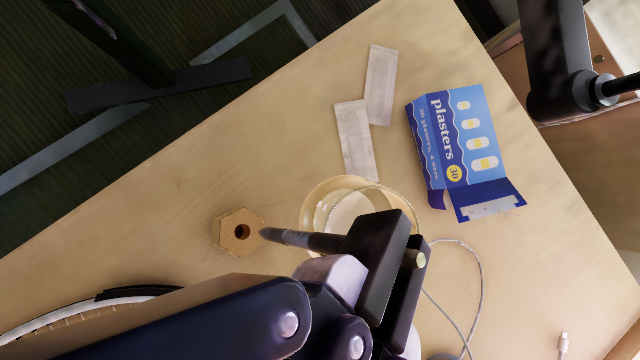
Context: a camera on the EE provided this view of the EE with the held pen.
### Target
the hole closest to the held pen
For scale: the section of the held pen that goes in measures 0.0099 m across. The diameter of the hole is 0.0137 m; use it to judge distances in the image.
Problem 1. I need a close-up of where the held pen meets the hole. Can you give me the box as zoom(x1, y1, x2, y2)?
zoom(210, 180, 310, 280)
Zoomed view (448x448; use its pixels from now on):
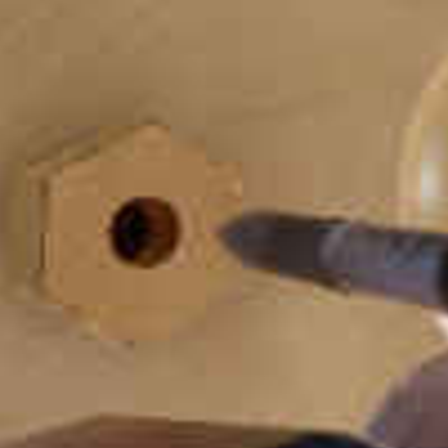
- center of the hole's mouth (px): (145, 231)
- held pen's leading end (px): (219, 233)
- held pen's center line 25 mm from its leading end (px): (276, 243)

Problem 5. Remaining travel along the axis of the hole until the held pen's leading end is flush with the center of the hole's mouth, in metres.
Hard to tell from nearly end-on: probably 0.0260 to 0.0510 m. A look from the side would help.
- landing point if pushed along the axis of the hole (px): (167, 230)

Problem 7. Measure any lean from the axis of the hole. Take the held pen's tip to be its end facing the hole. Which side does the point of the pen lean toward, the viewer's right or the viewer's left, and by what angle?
The viewer's left, 2.1°

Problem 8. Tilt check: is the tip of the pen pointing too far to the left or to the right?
left

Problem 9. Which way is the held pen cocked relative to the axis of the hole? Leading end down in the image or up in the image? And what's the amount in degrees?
2.3° up

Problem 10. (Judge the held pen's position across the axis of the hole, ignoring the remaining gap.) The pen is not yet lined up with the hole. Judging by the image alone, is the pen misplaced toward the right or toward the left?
Toward the right

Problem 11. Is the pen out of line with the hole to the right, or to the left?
right
